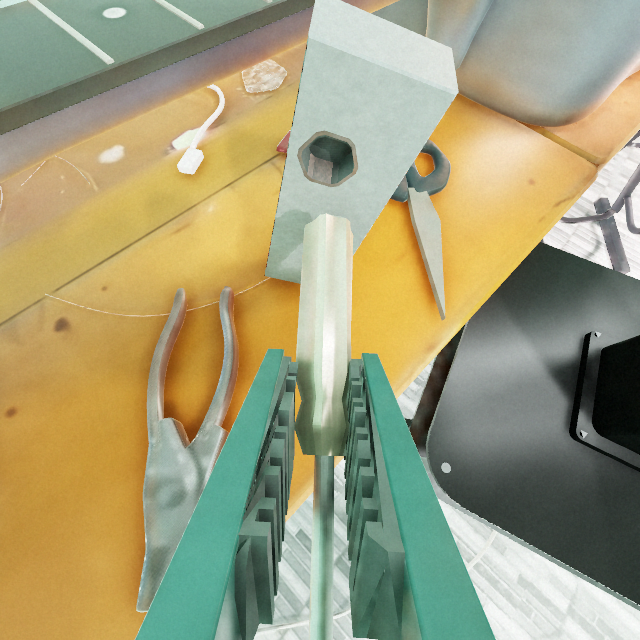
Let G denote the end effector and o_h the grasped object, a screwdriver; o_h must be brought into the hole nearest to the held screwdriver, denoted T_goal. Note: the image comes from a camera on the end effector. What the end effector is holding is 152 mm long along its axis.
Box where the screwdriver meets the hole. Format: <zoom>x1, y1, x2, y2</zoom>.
<zoom>150, 70, 540, 460</zoom>
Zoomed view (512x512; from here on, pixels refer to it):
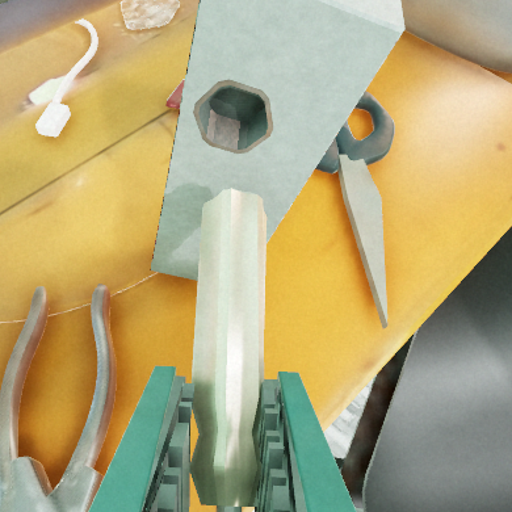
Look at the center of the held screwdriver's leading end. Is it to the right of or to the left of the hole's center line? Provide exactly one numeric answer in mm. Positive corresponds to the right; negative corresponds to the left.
2.6
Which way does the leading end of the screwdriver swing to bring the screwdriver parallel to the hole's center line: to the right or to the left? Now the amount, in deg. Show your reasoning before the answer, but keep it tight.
Leading end at (235, 203)
50 mm back along its center line: (230, 404)
If it were straight, that would be at (214, 403)
The difference has a component of 15.6 px to the right
At about 5.12 px/mm, that's 15.6 / 5.12 = 3.0 mm
Its rear end leans asin(3.0 / 50) = 3° that way, so its leading end points to the left
Final answer: 3 degrees right
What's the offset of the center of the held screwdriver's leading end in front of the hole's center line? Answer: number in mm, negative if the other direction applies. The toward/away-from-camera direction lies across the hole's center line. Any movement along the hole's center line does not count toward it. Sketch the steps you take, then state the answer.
Leading end at (235, 203), hole at (233, 120)
Gap along the axis ≈ 19.1 mm
Pushed straight in, it lands at (241, 147)
Its miss has a component of 25.8 px away from the viewer
Scale that way ≈ 3.34 px/mm
Offset = 25.8 / 3.34 = 7.7 mm
Final answer: -7.7
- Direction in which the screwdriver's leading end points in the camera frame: [0.03, -0.91, 0.41]
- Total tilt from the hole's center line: 4 degrees
